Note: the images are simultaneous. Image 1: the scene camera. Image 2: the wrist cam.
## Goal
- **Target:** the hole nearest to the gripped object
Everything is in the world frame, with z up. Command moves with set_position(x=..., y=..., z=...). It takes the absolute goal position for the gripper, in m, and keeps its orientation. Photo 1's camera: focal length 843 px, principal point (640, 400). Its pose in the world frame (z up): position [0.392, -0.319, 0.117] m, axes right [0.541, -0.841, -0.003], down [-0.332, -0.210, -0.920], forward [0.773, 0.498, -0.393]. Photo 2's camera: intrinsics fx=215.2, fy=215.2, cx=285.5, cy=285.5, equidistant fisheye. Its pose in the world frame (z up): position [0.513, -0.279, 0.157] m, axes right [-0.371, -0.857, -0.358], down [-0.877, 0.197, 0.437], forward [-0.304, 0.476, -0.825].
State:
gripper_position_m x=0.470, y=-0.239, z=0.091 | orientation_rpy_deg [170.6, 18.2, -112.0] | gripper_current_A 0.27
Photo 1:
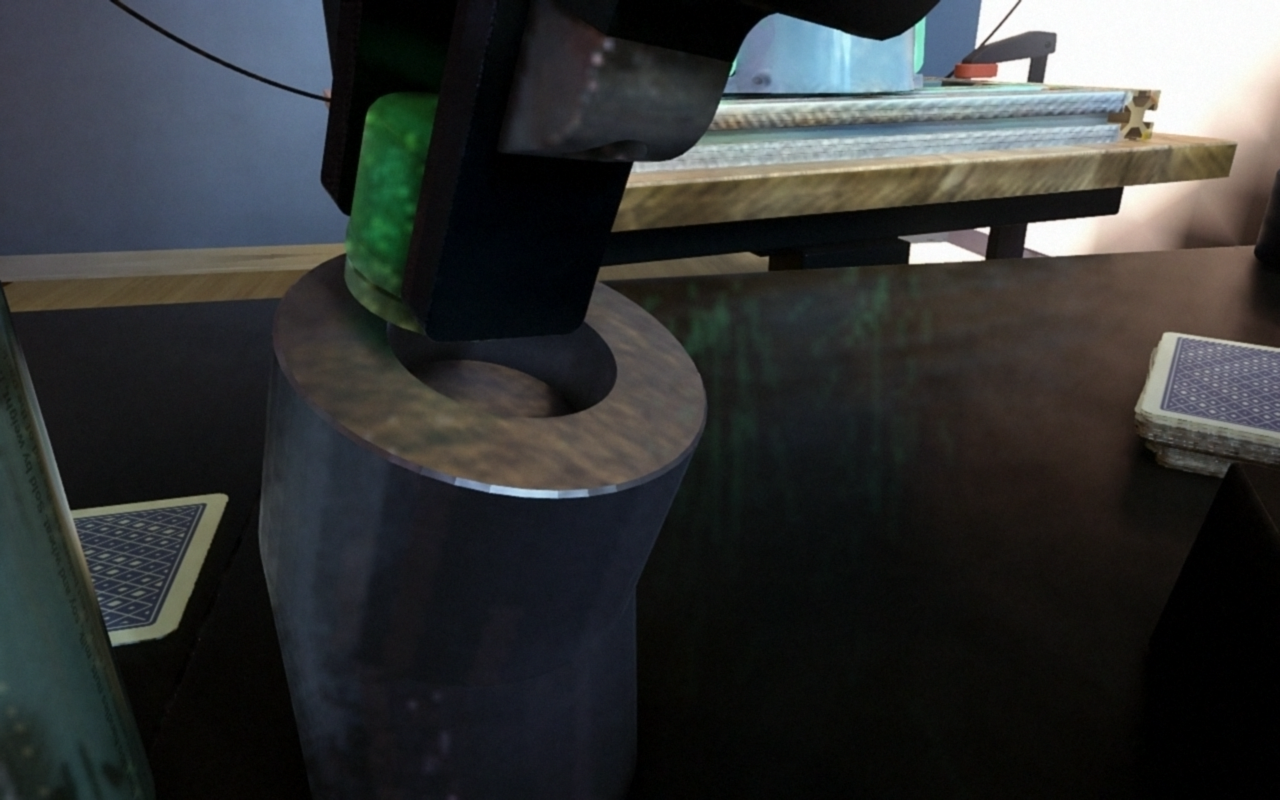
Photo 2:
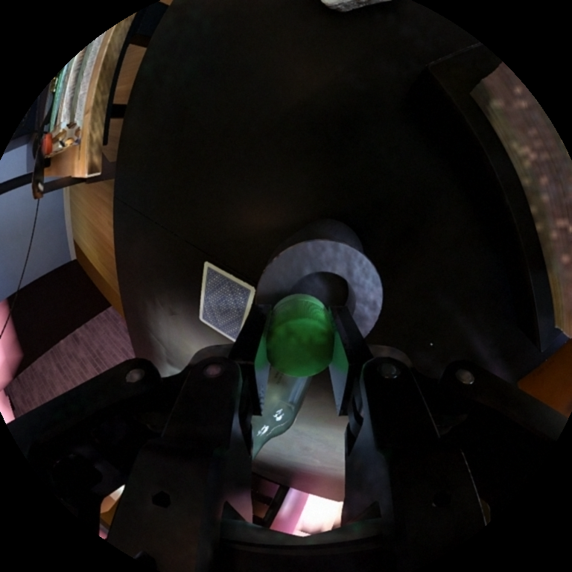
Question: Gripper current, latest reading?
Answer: 0.27 A

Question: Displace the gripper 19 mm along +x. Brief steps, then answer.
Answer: Now at x=0.470, y=-0.239, z=0.091
Move by x=0.019, y=0.000, z=0.000
x: 0.470 + 0.019 = 0.489
y: -0.239 + 0.000 = -0.239
z: 0.091 + 0.000 = 0.091
So: set_position(x=0.489, y=-0.239, z=0.091)
